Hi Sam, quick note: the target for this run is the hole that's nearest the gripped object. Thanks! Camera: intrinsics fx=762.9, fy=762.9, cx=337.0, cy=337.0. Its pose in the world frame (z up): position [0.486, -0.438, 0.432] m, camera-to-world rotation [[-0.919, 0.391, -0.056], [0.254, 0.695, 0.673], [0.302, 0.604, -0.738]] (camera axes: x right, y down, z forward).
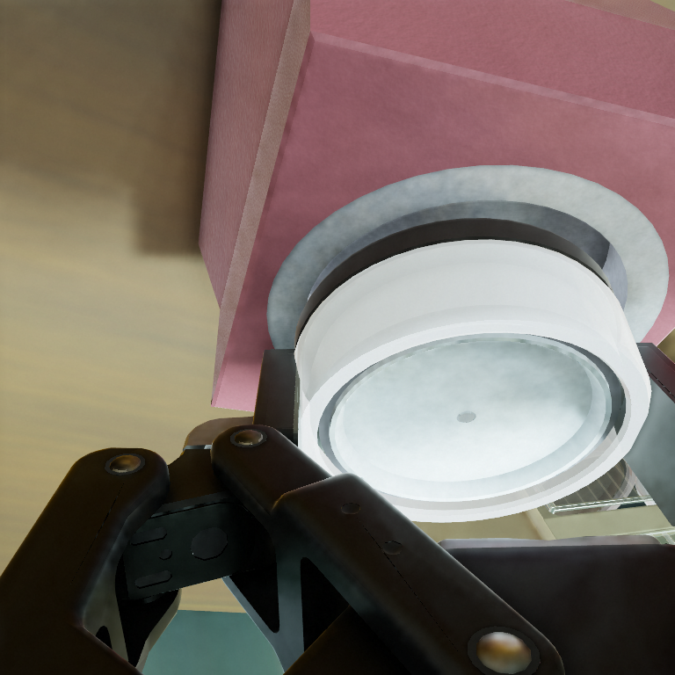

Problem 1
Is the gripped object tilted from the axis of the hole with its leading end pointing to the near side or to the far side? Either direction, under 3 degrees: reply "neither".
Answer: far side

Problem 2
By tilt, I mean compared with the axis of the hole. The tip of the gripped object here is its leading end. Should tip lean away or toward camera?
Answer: toward

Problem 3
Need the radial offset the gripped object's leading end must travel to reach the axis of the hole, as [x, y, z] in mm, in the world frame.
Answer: [-2.9, 0.5, 0.9]

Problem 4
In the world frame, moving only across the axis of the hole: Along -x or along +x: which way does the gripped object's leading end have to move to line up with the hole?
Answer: -x

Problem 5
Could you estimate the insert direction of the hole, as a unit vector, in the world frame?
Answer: [-0.32, -0.14, -0.94]

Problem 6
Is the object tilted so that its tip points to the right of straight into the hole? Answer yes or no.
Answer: no

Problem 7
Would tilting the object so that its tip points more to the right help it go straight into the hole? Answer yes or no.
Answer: yes
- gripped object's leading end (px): (452, 338)
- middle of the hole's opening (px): (463, 320)
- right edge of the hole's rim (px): (627, 295)
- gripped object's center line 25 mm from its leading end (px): (468, 429)
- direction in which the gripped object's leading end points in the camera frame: [-0.03, -0.74, 0.67]
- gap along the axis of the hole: 5 mm
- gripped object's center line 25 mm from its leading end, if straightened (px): (466, 434)
